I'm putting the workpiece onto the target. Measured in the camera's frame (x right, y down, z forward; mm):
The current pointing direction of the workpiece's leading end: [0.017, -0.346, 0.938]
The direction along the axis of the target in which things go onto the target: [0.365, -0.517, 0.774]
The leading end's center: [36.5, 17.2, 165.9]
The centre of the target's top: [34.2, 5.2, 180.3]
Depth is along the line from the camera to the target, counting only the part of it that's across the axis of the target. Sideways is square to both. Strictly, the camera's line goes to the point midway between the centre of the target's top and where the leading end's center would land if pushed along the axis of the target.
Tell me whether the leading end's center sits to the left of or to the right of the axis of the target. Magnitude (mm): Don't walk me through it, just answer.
9 mm right

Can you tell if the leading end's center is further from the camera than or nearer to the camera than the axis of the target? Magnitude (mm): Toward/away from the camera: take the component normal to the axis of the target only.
1 mm further

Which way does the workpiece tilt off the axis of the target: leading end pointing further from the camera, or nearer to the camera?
Further

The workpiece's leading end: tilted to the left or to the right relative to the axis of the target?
Left
